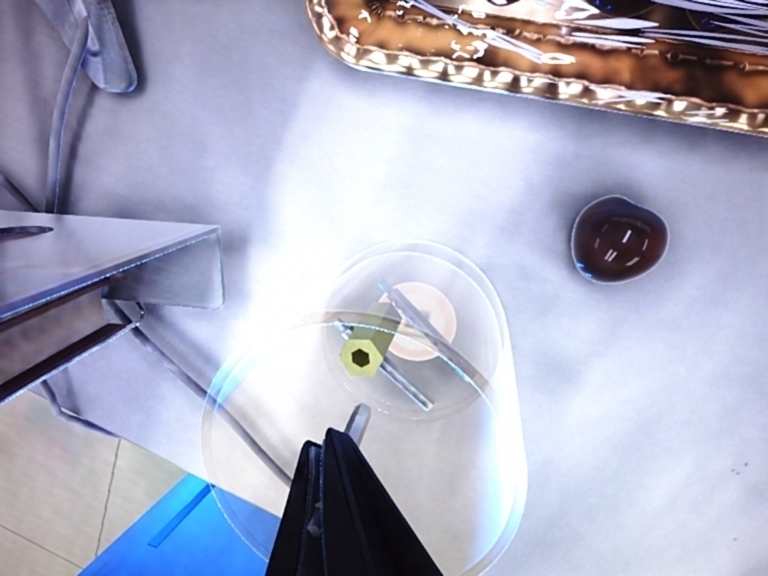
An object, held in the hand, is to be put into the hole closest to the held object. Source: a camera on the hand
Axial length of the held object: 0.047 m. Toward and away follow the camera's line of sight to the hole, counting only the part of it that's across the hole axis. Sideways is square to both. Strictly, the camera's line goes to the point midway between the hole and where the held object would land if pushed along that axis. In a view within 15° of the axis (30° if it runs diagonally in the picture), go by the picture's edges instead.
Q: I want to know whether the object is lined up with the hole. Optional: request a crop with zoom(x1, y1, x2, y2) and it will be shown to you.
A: zoom(300, 320, 430, 450)
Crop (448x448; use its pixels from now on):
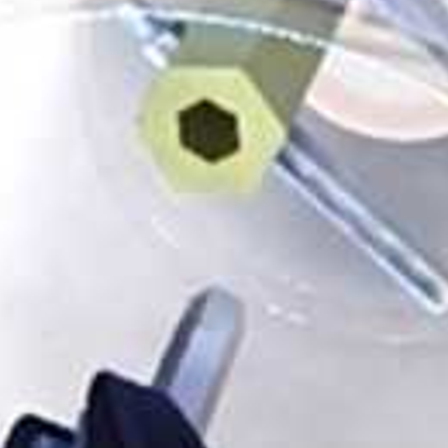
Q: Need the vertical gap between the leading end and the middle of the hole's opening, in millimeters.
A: 11
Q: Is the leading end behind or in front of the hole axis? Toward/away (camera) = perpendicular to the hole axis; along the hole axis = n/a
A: Behind
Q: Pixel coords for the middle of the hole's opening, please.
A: [208, 131]
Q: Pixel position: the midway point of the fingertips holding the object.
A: [97, 418]
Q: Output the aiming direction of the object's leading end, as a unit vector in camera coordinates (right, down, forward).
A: [0.19, -0.32, 0.93]
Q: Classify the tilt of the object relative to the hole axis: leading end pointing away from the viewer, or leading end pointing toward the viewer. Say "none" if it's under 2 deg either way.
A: none
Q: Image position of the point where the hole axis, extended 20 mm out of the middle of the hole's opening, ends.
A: [148, 237]
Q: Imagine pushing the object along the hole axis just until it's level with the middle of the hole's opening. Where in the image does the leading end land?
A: [245, 251]
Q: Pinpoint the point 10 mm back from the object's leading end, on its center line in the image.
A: [190, 378]
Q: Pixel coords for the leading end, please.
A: [217, 312]
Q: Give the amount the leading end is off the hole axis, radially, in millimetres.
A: 13
